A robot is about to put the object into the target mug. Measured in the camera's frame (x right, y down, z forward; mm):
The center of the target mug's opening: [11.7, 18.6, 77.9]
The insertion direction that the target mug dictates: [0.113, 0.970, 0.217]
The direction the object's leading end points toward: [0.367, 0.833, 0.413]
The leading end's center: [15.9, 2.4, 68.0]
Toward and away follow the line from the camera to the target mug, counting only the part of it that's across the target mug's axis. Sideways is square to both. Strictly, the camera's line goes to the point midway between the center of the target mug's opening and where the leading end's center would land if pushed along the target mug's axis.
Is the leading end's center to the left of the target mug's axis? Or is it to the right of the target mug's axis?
right
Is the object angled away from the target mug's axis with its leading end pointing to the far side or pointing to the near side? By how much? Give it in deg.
15° to the far side
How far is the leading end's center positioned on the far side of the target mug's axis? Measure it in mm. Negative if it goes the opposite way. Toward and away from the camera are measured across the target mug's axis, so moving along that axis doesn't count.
-5
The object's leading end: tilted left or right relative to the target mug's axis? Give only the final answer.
right
